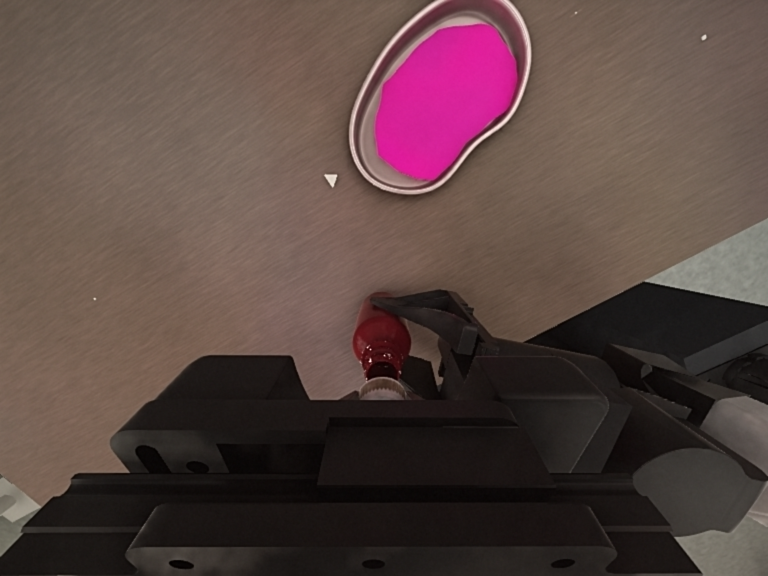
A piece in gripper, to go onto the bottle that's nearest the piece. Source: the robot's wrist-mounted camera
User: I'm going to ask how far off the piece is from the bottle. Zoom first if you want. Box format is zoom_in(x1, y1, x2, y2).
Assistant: zoom_in(320, 340, 420, 440)
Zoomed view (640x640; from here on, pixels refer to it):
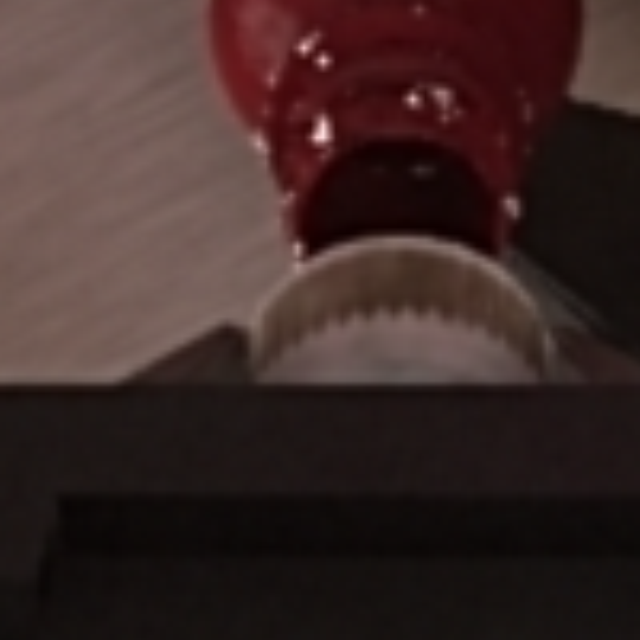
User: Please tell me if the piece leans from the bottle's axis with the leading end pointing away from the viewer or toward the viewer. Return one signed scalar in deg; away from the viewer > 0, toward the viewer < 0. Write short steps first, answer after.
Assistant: If it were straight, the piece would be seen about 37° from end-on
It's seen about 43° from end-on
Its rear end leans 43 - 37 = 6° away from the viewer, so its leading end points toward the viewer
So: -6
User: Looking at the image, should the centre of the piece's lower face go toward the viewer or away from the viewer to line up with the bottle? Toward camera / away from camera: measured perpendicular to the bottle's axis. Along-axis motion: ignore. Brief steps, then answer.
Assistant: Leading end at [396, 360], bottle at [399, 222]
Gap along the axis ≈ 19.5 mm
Pushed straight on, it lands at [395, 244]
Its miss has a component of 21.7 px away from the viewer
Scale that way ≈ 7.95 px/mm
Offset = 21.7 / 7.95 = 2.7 mm
So: toward
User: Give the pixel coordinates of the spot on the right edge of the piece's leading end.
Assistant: [547, 356]
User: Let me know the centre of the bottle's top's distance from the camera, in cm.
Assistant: 18.5 cm
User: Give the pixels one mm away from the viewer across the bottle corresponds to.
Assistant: 8.0
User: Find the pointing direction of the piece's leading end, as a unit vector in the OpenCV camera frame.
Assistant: [-0.02, -0.32, 0.95]
